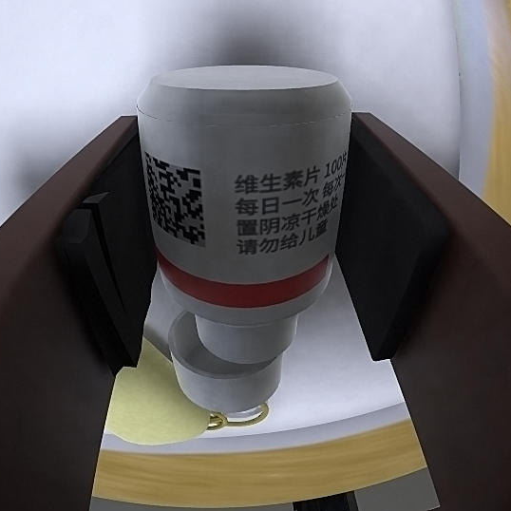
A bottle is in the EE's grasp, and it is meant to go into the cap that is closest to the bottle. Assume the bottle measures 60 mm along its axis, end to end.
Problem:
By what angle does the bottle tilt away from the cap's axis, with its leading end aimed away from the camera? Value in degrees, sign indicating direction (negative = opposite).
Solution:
4
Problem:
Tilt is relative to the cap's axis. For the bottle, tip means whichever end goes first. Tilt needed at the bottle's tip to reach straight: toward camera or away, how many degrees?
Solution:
Toward, 4°
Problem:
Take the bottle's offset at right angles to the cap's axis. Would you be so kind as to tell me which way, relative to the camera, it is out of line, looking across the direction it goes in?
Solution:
Toward the camera
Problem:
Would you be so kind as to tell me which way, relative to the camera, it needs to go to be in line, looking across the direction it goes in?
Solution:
Away from the camera
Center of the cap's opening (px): [225, 333]
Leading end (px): [246, 324]
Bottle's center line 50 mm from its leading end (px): [244, 129]
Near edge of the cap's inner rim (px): [226, 375]
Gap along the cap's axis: 4.6 mm
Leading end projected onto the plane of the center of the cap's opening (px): [247, 336]
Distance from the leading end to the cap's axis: 5.6 mm
